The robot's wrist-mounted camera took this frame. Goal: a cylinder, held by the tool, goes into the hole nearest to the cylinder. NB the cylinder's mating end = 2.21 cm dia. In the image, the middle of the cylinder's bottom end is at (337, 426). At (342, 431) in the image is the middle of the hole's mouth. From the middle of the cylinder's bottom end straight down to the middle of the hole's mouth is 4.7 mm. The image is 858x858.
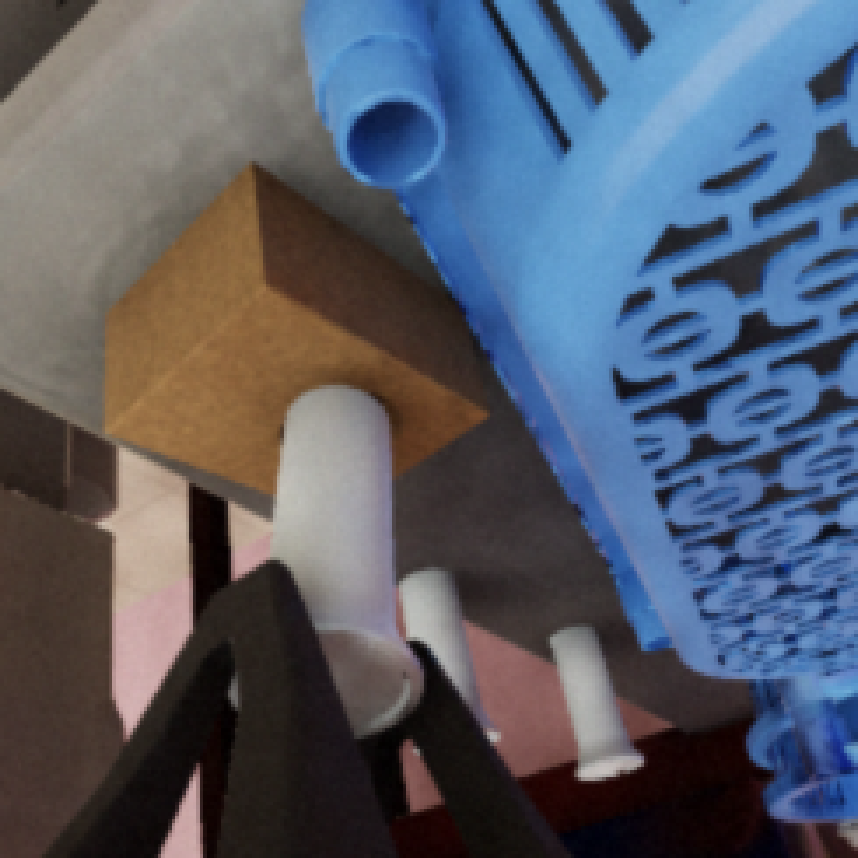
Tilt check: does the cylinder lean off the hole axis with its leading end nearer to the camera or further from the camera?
further
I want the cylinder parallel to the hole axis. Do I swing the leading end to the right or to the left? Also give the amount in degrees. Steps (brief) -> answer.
Leading end at (337, 426)
50 mm back along its center line: (329, 611)
If it were straight, that would be at (370, 644)
The difference has a component of 34.9 px to the left
At about 5.68 px/mm, that's 34.9 / 5.68 = 6.1 mm
Its rear end leans asin(6.1 / 50) = 7° that way, so its leading end points to the right
=> left, 7°
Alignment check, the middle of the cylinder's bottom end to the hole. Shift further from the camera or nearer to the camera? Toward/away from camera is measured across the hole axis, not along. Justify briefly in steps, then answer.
Leading end at (337, 426), hole at (342, 431)
Gap along the axis ≈ 4.7 mm
Pushed straight in, it lands at (335, 408)
Its miss has a component of 23.8 px nearer to the camera
Scale that way ≈ 2.76 px/mm
Offset = 23.8 / 2.76 = 8.6 mm
=> further
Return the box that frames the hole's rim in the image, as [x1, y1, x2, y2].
[279, 391, 404, 467]
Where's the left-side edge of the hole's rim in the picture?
(279, 440)
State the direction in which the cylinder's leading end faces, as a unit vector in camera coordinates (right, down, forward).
[-0.04, -0.70, 0.72]
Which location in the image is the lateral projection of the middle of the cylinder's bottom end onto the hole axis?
(344, 448)
